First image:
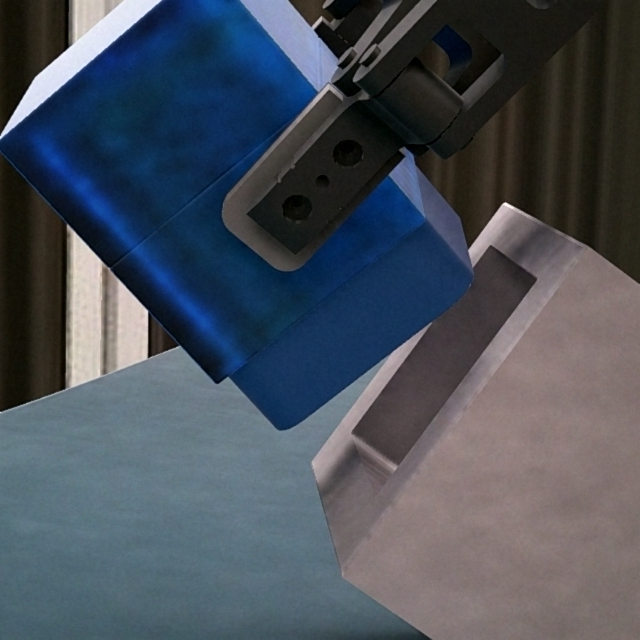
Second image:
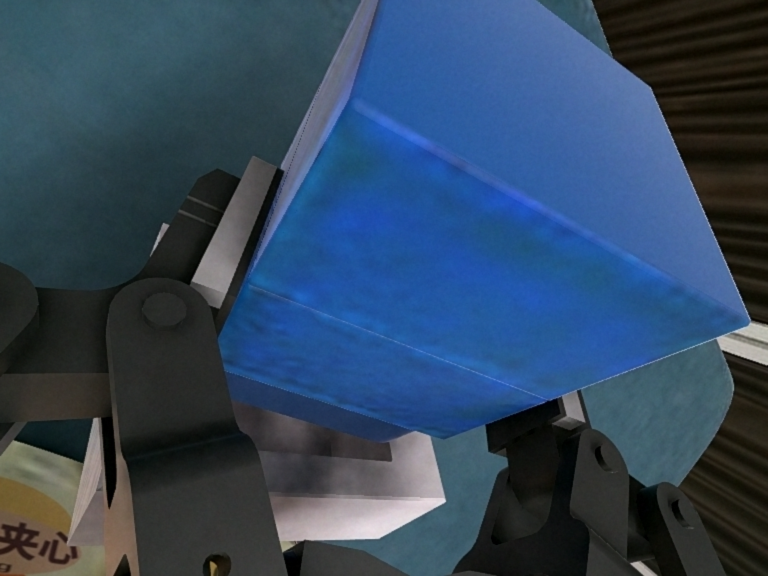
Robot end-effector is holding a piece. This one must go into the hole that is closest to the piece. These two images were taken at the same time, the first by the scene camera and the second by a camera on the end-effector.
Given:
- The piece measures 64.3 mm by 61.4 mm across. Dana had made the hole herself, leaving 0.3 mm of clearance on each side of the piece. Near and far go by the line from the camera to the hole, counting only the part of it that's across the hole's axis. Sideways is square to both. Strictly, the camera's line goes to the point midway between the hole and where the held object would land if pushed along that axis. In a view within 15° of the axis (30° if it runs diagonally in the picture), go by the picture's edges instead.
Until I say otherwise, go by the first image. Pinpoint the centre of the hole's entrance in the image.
x=436, y=361
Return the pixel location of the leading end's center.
x=372, y=320
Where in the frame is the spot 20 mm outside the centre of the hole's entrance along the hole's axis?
x=371, y=314
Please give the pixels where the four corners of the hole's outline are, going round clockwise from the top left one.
x=490, y=244, x=538, y=278, x=375, y=496, x=350, y=432
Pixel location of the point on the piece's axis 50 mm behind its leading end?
x=238, y=169
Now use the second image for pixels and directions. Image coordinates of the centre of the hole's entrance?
x=298, y=363
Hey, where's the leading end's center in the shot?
x=326, y=329
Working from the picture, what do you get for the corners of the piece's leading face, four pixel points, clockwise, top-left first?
x=260, y=220, x=415, y=288, x=400, y=449, x=193, y=389
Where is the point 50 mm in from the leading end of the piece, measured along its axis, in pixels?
x=411, y=243
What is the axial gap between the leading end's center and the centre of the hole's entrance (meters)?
0.0189 m
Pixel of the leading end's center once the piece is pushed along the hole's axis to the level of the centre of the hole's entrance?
x=299, y=360
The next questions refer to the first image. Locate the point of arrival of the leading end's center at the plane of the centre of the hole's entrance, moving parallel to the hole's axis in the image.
x=434, y=364
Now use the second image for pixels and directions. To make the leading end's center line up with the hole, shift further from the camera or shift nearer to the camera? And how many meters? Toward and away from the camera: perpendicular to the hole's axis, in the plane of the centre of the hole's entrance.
nearer, 0.0011 m
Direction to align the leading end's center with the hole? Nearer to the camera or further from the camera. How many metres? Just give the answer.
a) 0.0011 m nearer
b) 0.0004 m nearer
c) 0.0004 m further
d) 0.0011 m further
a
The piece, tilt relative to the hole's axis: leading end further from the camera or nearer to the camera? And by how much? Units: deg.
further, 14°
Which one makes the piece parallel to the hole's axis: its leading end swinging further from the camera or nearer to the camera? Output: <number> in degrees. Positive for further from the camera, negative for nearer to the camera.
-14
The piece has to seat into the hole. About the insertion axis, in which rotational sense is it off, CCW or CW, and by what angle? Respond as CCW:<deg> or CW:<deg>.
CW:11
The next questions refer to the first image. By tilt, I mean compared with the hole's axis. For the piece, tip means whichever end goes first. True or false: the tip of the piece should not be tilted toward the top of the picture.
False
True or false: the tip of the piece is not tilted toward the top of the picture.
True
